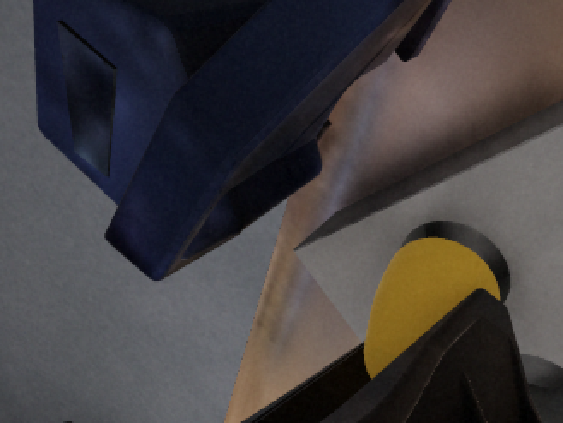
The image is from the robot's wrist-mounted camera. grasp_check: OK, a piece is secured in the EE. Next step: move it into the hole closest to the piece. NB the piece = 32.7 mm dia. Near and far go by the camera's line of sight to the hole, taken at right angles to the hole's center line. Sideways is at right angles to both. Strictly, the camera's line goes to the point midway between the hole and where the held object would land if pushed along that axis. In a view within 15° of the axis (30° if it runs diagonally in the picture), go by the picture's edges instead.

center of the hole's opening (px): [453, 273]
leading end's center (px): [442, 290]
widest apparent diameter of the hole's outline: 118 px
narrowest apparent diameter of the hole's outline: 91 px
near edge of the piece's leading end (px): [469, 246]
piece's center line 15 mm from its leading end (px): [423, 320]
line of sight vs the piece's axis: 37 degrees
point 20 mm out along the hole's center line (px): [427, 314]

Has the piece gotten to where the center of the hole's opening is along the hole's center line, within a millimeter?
no
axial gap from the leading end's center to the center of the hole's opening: 9 mm
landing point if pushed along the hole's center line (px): [453, 272]

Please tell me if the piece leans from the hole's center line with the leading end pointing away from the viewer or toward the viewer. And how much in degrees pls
5 degrees away

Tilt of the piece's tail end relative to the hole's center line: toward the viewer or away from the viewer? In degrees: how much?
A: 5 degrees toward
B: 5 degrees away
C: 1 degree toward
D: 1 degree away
A

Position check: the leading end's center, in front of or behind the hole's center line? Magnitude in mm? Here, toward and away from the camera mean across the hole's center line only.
0 mm
